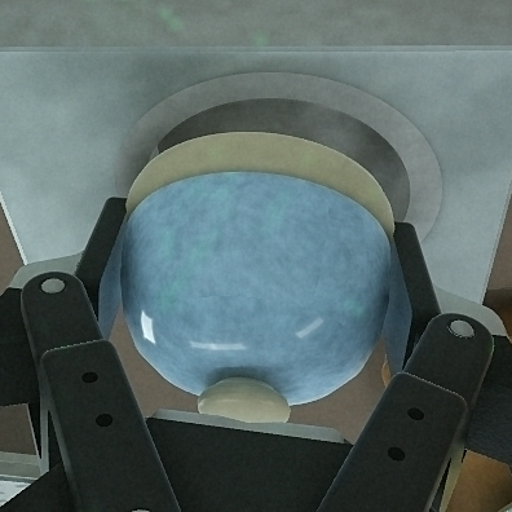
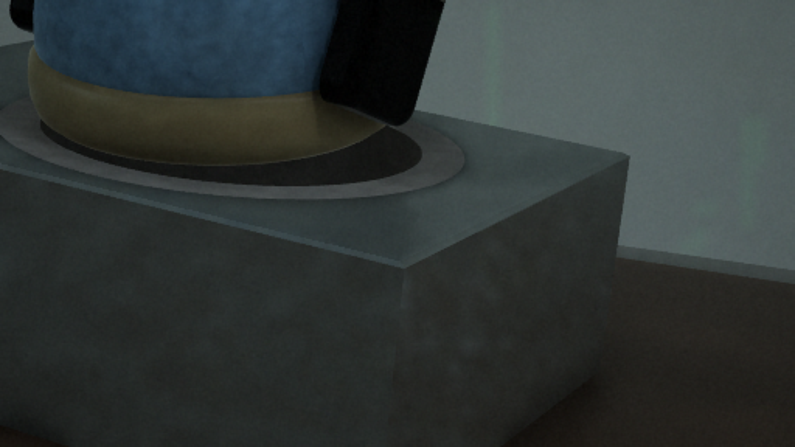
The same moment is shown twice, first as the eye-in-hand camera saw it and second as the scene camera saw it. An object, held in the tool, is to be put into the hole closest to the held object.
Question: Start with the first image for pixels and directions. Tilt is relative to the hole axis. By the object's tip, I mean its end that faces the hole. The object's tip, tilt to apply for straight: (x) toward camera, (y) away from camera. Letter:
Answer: y
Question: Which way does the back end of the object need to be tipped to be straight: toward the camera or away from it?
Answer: The back end needs to be tipped toward the camera.
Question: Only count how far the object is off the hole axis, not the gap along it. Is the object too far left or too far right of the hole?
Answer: left
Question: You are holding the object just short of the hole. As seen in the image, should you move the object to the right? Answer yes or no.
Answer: Yes
